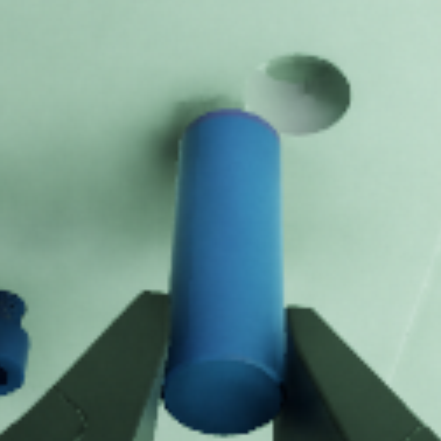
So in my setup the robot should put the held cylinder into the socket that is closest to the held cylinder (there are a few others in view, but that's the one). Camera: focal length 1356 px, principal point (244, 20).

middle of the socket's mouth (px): (297, 96)
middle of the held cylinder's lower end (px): (230, 146)
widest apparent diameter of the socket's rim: 106 px
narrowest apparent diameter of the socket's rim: 81 px
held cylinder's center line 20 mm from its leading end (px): (227, 236)
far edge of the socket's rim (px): (296, 136)
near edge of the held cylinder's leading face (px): (229, 106)
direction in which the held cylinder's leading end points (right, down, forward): [0.01, -0.58, 0.82]
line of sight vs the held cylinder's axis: 41°
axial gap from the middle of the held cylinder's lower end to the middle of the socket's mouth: 7.4 mm
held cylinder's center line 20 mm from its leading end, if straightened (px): (227, 238)
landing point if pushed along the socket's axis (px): (231, 115)

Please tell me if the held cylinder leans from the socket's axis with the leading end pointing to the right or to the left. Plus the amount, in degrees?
0°

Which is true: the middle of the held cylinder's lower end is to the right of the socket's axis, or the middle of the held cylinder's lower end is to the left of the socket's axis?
left

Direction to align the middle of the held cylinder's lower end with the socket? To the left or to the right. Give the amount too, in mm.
10.6 mm right

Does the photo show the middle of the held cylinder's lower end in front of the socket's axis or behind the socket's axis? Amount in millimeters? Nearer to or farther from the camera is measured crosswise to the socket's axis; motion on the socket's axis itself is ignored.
4.1 mm behind

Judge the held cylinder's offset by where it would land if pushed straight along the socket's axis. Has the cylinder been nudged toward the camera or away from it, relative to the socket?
Away from it
